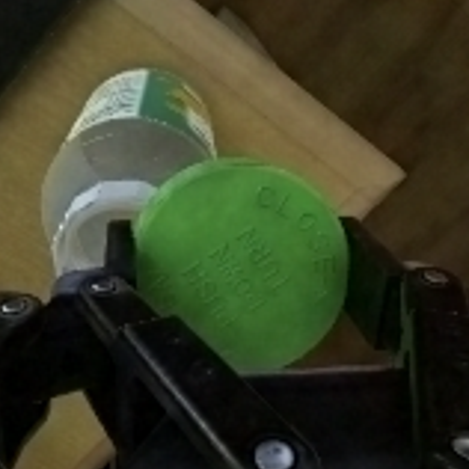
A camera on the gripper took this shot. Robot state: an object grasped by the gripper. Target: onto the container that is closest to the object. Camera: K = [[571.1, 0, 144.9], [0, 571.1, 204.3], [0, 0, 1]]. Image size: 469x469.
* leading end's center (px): (228, 256)
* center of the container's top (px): (122, 260)
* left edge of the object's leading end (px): (129, 255)
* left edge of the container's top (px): (51, 258)
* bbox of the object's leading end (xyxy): [129, 157, 326, 349]
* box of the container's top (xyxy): [52, 196, 192, 318]
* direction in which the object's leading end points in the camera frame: [-0.04, -0.18, 0.98]
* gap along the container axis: 3.27 cm
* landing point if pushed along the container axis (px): (221, 209)
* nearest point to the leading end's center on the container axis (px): (113, 313)

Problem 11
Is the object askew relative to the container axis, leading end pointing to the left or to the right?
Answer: left

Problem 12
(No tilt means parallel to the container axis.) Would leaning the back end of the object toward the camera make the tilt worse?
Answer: Yes

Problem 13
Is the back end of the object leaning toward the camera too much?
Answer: Yes

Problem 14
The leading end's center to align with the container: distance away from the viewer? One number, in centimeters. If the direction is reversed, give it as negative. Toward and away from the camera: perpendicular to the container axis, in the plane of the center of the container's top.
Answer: +2.24

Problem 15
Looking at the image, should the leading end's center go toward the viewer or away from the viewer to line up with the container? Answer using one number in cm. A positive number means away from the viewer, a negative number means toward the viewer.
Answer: +2.24
